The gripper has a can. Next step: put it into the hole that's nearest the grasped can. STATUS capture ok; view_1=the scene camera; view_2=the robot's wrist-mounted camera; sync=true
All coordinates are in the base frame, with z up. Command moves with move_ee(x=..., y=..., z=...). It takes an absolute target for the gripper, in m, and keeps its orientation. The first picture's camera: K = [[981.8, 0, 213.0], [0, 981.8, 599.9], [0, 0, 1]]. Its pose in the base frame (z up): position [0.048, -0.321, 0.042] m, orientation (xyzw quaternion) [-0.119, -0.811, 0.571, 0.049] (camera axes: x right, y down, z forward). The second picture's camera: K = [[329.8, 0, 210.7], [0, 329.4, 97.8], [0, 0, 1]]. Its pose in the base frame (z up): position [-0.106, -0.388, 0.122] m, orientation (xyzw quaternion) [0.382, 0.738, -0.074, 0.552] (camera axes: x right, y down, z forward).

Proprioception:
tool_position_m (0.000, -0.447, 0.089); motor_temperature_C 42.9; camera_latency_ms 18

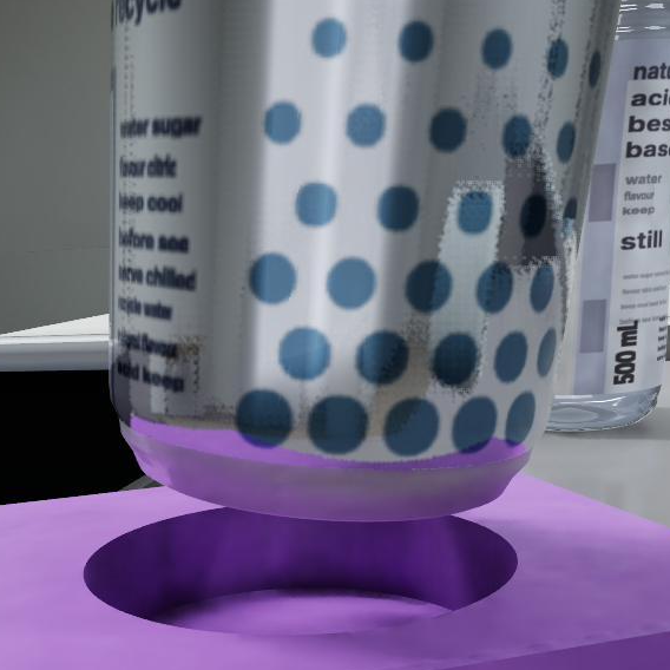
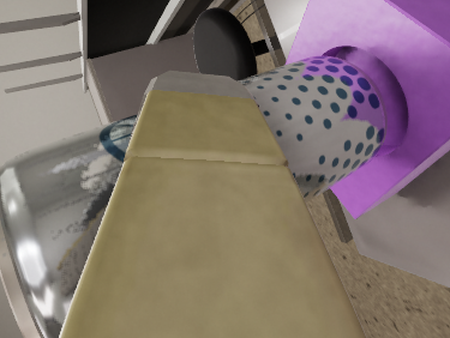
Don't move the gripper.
move_ee(x=0.000, y=-0.447, z=0.089)

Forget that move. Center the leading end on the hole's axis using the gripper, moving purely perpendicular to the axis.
move_ee(x=0.003, y=-0.448, z=0.089)
